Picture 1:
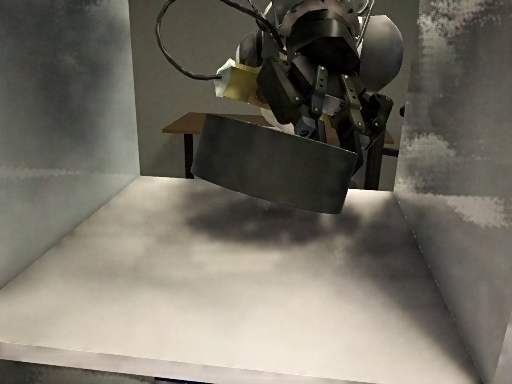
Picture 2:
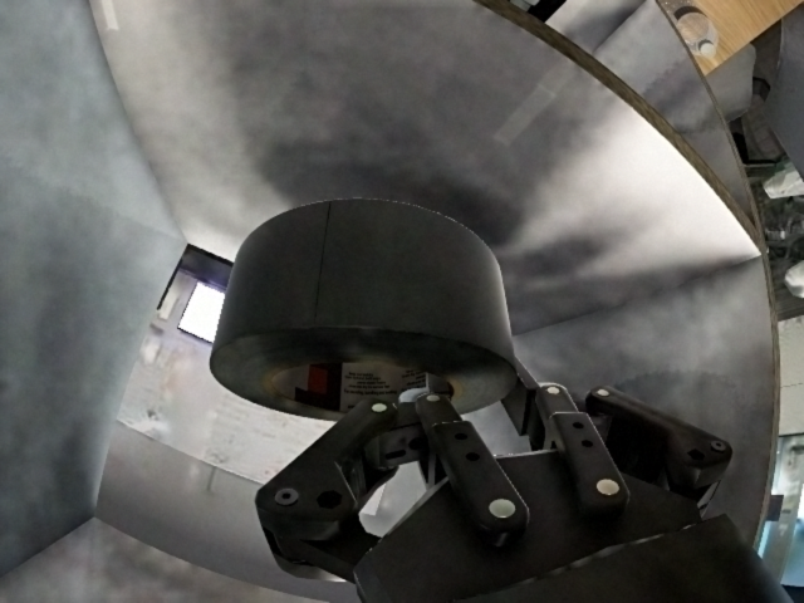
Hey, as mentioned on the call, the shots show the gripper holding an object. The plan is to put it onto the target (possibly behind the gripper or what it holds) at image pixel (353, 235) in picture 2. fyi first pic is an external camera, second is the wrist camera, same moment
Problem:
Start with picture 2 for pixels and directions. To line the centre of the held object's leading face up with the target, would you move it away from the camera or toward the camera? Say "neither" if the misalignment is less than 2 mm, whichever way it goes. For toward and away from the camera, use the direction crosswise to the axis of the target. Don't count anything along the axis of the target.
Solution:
Away
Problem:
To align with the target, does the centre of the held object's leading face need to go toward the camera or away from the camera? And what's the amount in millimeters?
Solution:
Away, 18 mm
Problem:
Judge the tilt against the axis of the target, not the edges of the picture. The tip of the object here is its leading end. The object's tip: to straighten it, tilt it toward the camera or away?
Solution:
Toward, by 14°.
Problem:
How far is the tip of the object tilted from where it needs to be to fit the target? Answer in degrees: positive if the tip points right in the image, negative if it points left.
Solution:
-13°
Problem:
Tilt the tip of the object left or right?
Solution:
Right
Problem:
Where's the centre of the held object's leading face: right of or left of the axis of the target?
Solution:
Right
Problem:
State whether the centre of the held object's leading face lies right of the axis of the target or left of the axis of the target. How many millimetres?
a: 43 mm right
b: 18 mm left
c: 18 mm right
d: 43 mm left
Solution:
c
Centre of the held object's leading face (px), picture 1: [265, 191]
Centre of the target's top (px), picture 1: [242, 239]
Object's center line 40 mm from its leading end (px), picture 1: [278, 144]
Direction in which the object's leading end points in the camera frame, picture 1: [-0.26, 0.96, 0.10]
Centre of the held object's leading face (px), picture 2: [366, 295]
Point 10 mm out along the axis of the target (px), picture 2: [346, 250]
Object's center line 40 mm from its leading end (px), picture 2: [362, 375]
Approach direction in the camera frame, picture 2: [0.29, -0.90, 0.34]
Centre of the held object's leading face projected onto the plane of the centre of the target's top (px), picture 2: [389, 232]
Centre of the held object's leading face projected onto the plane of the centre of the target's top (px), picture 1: [264, 231]
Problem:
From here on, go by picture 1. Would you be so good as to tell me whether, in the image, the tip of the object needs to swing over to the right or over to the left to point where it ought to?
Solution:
It needs to swing 14° over to the right.
